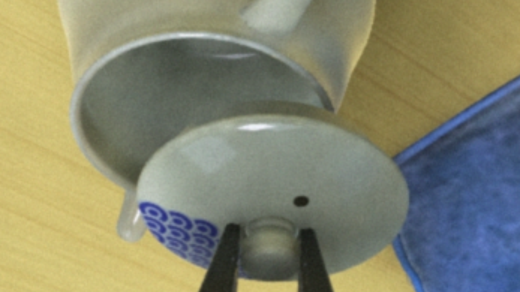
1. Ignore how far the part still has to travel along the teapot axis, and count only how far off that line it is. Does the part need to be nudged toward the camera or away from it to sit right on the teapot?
Toward it
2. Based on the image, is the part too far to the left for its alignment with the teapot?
No
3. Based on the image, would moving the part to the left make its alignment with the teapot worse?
No
